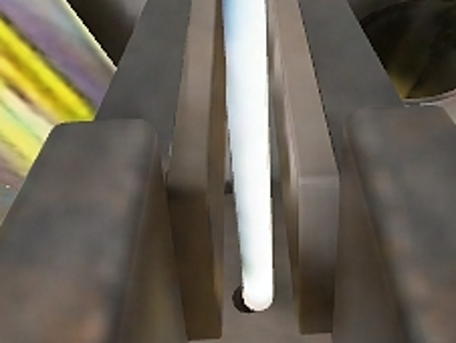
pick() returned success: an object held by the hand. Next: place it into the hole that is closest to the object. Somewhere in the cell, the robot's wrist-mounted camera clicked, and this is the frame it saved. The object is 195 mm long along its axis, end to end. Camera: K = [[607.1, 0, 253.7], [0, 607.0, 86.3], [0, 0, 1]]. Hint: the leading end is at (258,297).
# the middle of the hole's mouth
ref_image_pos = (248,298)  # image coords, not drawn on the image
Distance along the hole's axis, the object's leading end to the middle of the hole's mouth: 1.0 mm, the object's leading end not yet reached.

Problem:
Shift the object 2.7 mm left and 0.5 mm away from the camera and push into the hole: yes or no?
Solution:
Yes. It's already straight, so go ahead.

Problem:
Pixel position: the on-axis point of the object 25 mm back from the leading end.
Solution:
(255,246)

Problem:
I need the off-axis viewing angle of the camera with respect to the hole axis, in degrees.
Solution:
30

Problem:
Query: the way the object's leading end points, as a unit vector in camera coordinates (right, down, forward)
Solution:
[0.04, 0.73, 0.68]

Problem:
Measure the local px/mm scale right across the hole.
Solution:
3.7

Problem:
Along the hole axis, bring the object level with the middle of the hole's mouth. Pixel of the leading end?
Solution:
(258,299)
